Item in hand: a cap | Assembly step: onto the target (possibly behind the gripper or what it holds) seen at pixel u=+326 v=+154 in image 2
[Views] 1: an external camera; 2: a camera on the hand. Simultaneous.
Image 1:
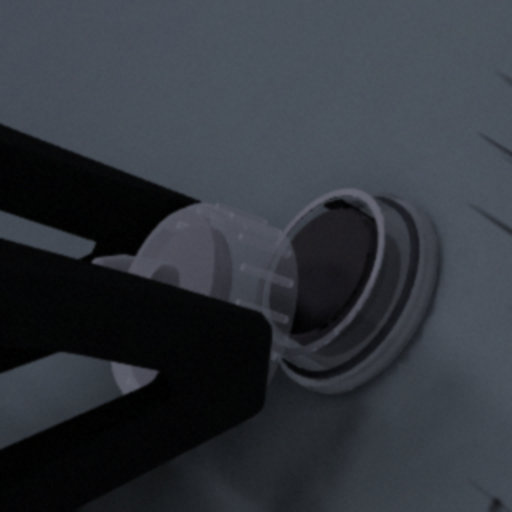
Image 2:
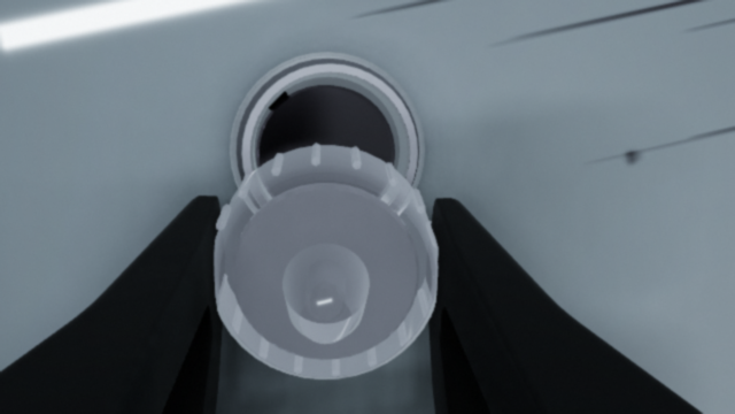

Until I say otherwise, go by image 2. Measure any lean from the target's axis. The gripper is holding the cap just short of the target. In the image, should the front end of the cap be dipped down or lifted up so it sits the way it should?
down

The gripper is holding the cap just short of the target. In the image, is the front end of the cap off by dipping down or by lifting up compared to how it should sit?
up

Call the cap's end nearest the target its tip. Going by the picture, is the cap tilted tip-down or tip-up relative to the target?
tip-up

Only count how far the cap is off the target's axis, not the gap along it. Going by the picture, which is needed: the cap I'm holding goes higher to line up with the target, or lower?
higher

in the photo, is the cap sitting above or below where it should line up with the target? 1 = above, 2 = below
2

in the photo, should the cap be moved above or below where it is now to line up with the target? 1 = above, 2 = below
1

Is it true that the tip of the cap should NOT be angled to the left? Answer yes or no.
no

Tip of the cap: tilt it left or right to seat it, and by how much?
Left by 3°

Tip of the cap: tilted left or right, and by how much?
Right by 3°
